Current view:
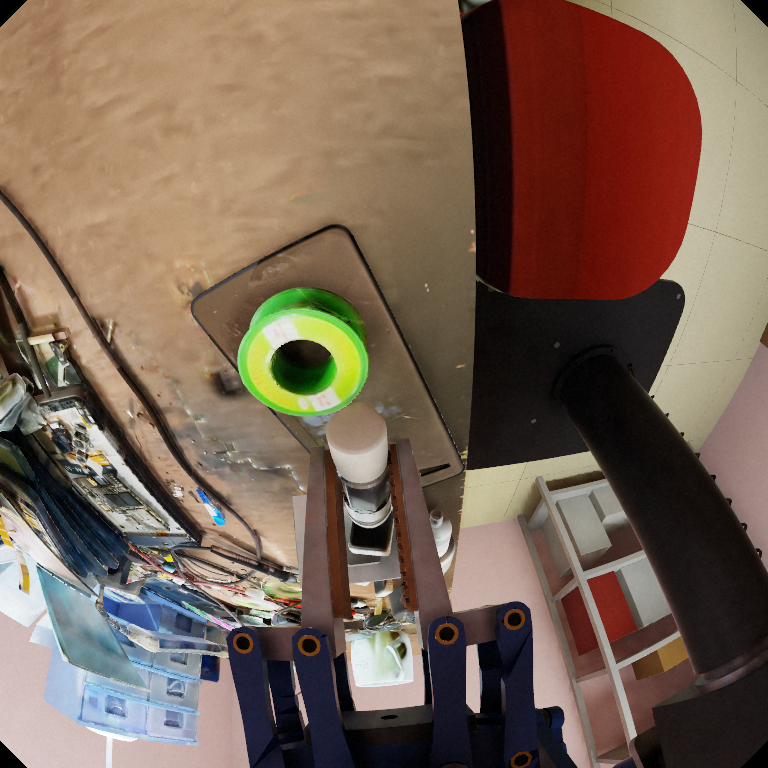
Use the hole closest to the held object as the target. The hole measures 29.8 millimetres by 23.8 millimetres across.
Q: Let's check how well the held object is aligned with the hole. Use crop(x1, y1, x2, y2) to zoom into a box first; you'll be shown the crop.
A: crop(210, 360, 480, 630)
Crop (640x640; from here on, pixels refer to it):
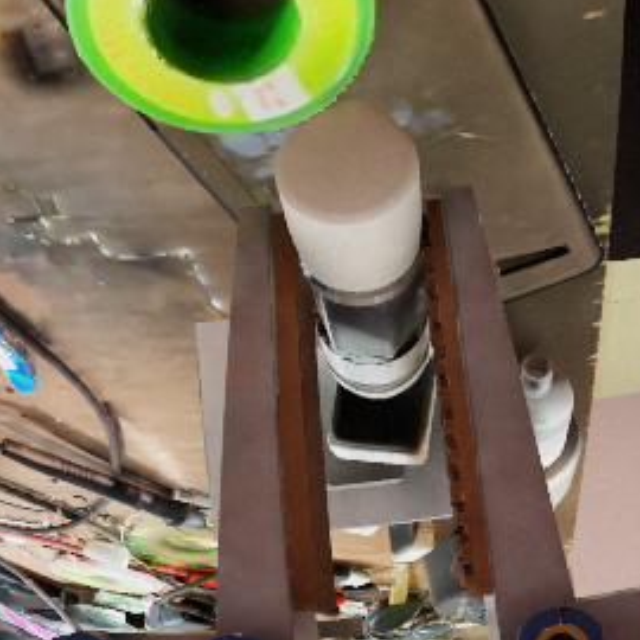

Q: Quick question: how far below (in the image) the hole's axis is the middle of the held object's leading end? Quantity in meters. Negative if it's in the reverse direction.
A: -0.002

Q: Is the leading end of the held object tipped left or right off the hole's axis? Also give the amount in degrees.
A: 0.8° right

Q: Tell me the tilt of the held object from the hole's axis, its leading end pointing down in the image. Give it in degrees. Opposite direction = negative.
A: 17.2

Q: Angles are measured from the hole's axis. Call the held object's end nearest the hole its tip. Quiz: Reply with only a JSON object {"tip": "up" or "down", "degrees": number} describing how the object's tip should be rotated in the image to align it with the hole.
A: {"tip": "up", "degrees": 17.2}

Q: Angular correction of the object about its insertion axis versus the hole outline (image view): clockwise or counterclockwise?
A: counterclockwise

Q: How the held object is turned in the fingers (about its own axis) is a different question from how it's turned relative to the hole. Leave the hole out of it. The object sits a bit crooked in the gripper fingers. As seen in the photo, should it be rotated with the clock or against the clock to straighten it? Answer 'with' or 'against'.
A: against

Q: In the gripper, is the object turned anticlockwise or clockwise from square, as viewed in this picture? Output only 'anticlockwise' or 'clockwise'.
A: clockwise
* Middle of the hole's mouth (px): (343, 416)
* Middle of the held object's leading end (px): (388, 403)
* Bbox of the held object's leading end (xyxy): [332, 340, 441, 469]
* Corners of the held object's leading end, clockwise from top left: (352, 340), (441, 349), (427, 469), (332, 459)
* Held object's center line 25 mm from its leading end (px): (378, 351)
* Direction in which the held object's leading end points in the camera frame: [0.04, 0.69, 0.72]
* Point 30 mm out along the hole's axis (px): (324, 408)

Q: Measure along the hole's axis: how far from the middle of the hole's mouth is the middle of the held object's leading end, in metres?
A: Can't tell exactly from nearly end-on: probably 0.004 to 0.023 m. A look from the side would help.
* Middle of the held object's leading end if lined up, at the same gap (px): (340, 414)
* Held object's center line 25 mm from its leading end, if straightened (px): (380, 394)
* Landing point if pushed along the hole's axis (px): (390, 405)
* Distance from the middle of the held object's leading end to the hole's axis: 0.010 m
